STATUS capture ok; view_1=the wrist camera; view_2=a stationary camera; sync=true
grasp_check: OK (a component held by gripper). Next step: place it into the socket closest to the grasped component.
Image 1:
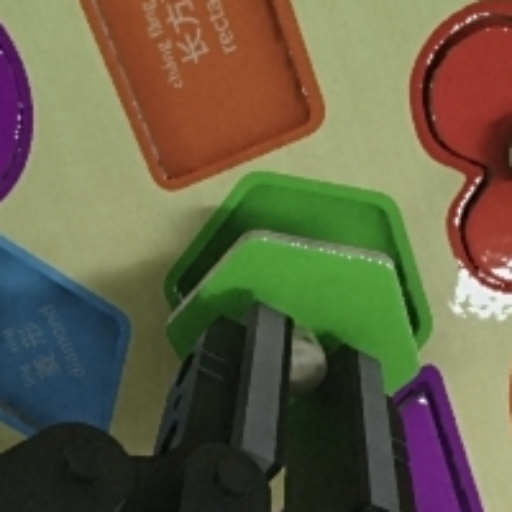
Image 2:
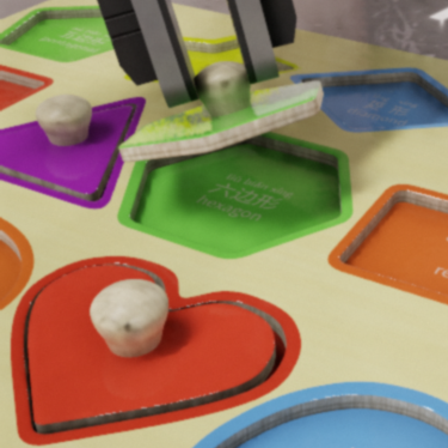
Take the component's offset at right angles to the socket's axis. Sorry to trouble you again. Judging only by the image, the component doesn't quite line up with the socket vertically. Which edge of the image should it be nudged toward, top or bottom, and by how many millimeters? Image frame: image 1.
Top, 4 mm
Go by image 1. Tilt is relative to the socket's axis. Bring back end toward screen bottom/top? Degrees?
Toward screen top, 22°
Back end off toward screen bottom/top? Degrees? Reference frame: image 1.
Toward screen bottom, 22°
